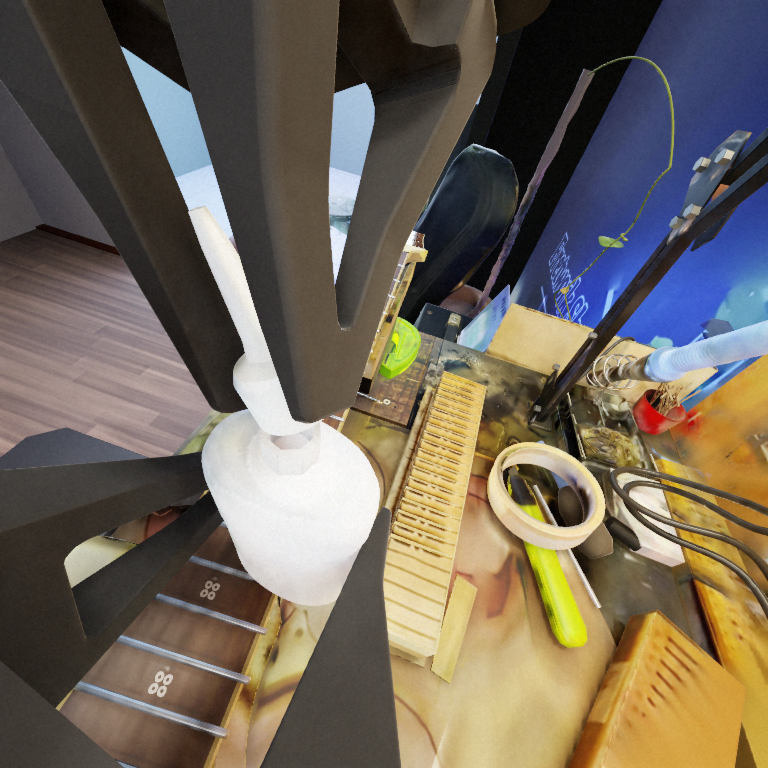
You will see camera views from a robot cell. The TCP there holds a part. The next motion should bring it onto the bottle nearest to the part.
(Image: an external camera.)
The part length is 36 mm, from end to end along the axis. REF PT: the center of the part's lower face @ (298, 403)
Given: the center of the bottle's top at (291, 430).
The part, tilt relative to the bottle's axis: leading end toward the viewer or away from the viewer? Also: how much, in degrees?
Toward, 13.5 deg

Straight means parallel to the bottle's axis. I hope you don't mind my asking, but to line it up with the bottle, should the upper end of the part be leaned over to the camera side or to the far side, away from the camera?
Camera side

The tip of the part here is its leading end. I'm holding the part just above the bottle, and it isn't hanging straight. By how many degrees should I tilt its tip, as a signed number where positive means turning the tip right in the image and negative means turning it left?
-20.6°

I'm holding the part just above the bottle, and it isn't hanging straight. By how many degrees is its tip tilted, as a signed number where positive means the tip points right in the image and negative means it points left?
20.6°

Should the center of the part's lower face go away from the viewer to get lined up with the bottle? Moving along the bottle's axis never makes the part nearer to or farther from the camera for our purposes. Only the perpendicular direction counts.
No

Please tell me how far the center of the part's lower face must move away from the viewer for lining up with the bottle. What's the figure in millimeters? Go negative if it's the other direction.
-2.1

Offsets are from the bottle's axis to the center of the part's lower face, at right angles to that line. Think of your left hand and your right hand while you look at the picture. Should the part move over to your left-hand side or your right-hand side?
It should move over to the left-hand side.

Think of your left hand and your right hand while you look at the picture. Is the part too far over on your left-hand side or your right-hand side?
It's too far over on the right-hand side.

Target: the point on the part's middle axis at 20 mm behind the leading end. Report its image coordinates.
(251, 312)

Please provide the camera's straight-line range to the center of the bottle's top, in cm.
7.2 cm

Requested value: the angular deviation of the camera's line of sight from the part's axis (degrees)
54.7 deg

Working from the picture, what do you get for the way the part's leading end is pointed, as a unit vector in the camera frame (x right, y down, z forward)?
[0.22, 0.76, 0.61]

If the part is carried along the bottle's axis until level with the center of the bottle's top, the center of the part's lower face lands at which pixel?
(298, 421)

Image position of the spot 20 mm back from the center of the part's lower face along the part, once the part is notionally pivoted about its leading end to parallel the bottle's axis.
(297, 321)
